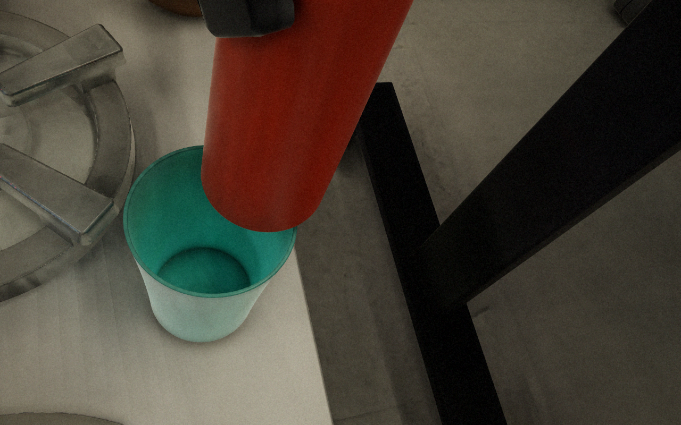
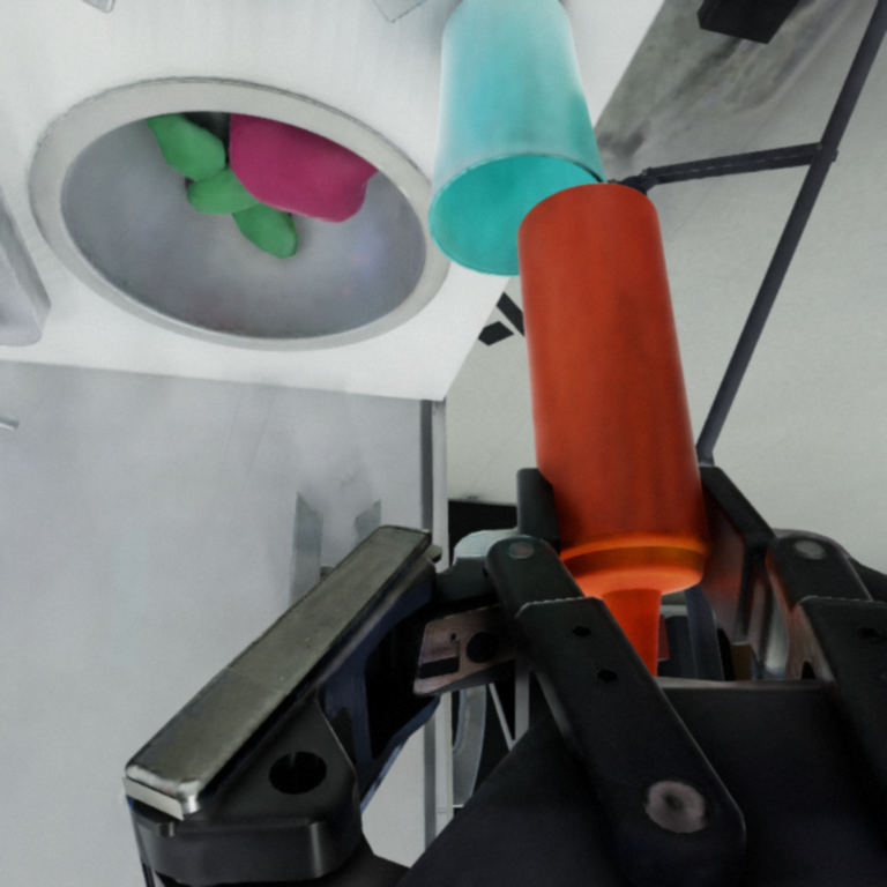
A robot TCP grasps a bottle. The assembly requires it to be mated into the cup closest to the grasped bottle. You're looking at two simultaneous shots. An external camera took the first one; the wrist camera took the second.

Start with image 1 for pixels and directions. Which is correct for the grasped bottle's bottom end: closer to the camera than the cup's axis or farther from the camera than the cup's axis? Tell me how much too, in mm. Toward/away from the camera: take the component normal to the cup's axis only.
12.2 mm farther
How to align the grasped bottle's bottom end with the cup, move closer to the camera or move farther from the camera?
Closer
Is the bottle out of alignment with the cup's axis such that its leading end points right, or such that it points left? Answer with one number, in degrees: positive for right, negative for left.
0
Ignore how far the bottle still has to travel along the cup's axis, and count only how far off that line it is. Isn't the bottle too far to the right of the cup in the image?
Yes
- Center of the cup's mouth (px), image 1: (213, 216)
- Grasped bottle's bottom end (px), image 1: (263, 178)
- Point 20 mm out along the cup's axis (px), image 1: (218, 181)
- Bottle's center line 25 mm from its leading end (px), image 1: (278, 128)
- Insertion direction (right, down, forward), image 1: [-0.25, 0.45, 0.86]
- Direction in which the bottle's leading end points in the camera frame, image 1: [-0.26, 0.45, 0.86]
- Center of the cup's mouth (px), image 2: (519, 222)
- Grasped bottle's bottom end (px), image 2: (586, 229)
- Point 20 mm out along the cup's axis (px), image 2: (523, 285)
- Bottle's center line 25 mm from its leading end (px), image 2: (595, 312)
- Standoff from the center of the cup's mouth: 5.8 mm
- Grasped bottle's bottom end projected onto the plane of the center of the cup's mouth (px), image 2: (583, 211)
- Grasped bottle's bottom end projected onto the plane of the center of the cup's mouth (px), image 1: (261, 188)
